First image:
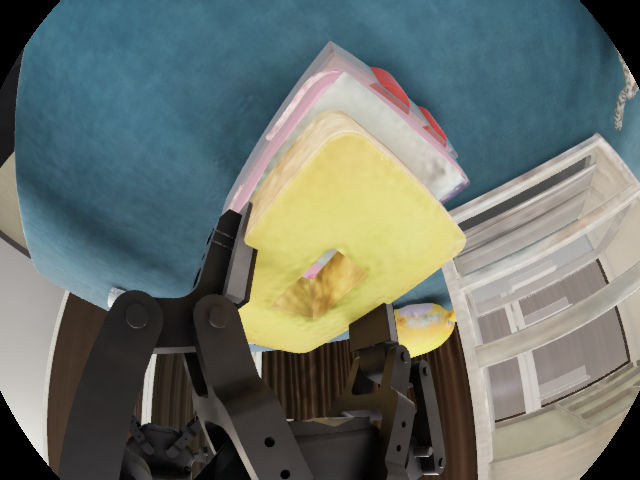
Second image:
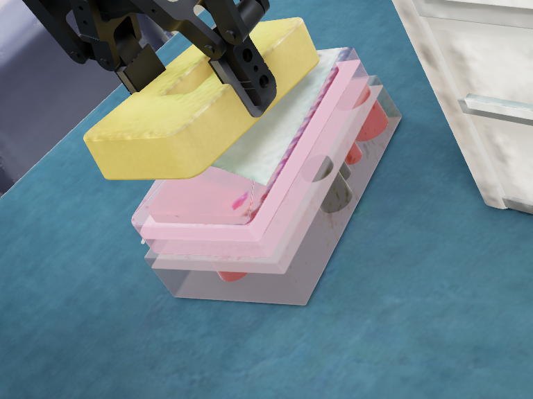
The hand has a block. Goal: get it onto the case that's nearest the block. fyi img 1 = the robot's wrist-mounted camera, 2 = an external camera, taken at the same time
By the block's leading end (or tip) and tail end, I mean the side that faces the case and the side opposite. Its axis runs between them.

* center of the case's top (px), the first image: (323, 226)
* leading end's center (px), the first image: (309, 250)
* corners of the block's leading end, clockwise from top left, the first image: (328, 97), (445, 206), (301, 320), (196, 284)
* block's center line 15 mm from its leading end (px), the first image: (312, 276)
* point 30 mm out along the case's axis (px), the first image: (327, 282)
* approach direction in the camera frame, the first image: [-0.04, -0.81, 0.58]
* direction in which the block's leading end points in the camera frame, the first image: [-0.11, -0.68, 0.73]
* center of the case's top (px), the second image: (240, 133)
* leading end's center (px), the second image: (214, 118)
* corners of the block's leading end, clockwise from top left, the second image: (99, 181), (229, 67), (326, 57), (196, 180)
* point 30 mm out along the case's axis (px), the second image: (212, 89)
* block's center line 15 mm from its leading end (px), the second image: (202, 93)
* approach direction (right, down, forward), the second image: [0.45, 0.69, 0.57]
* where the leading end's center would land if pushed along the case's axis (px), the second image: (227, 138)
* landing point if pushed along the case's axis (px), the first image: (308, 225)
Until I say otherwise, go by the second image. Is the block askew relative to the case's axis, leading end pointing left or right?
left
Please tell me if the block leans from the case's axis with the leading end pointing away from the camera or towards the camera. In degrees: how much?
10.1 degrees towards
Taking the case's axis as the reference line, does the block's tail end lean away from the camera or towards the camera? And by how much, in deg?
10.1 degrees away
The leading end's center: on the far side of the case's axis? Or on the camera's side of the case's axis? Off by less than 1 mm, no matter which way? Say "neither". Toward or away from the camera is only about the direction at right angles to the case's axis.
far side
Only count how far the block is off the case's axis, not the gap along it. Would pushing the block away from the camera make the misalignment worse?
Yes
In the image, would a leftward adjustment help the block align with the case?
No
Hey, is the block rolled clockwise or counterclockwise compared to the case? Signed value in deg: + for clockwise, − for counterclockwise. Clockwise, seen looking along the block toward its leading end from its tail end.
4.7
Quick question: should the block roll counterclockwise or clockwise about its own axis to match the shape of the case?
counterclockwise
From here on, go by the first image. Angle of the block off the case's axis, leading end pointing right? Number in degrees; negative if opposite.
-4.2
